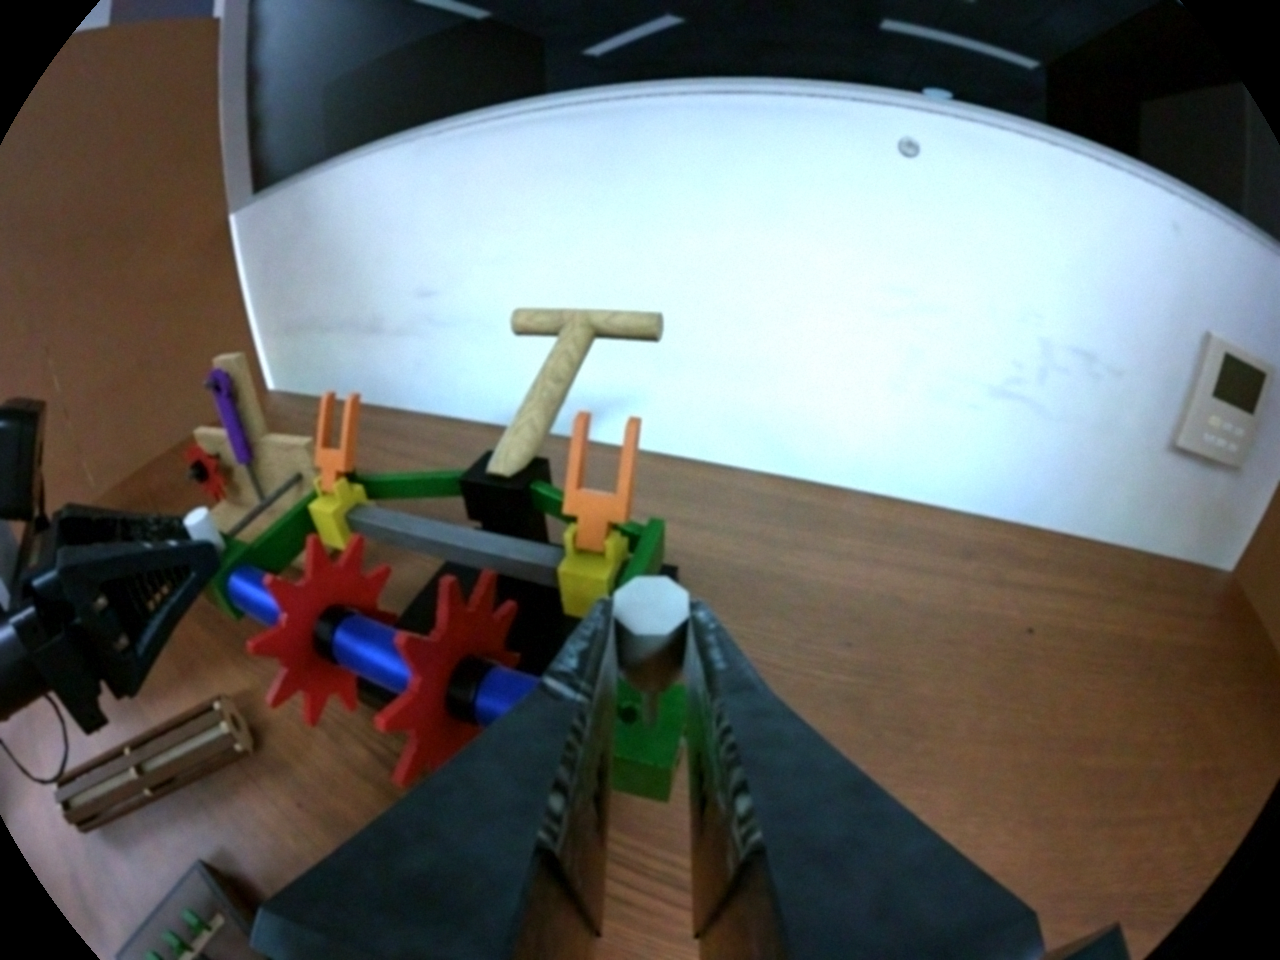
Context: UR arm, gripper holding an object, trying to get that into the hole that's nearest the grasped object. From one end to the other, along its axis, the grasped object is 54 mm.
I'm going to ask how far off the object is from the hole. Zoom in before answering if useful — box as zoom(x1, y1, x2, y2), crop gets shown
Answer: zoom(570, 660, 720, 810)
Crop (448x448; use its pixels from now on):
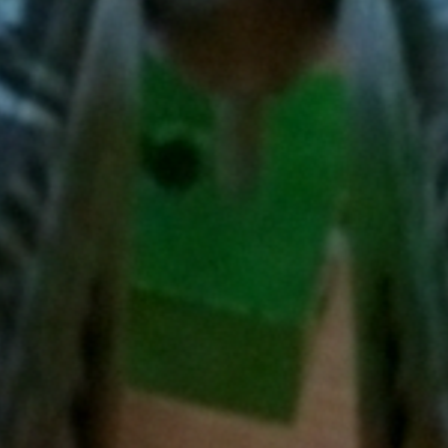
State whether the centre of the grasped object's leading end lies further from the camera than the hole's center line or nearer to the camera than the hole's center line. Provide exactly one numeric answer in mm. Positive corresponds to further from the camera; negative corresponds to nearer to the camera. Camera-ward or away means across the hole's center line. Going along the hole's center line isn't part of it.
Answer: -6
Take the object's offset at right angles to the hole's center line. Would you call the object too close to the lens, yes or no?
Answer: Yes
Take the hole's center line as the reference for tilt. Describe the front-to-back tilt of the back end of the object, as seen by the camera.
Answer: Leaning toward the camera
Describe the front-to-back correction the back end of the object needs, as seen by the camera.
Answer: Leaning away from the camera
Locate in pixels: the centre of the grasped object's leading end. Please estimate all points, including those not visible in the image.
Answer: (240, 196)
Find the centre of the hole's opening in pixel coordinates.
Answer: (175, 159)
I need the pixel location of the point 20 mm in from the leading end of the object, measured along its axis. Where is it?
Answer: (241, 93)
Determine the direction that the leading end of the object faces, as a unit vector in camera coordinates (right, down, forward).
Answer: [0.01, 0.80, 0.60]
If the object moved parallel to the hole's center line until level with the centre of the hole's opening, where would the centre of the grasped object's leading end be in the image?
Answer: (240, 213)
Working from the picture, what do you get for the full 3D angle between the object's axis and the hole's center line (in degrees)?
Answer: 4.6
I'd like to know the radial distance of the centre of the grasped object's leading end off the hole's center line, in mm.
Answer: 9
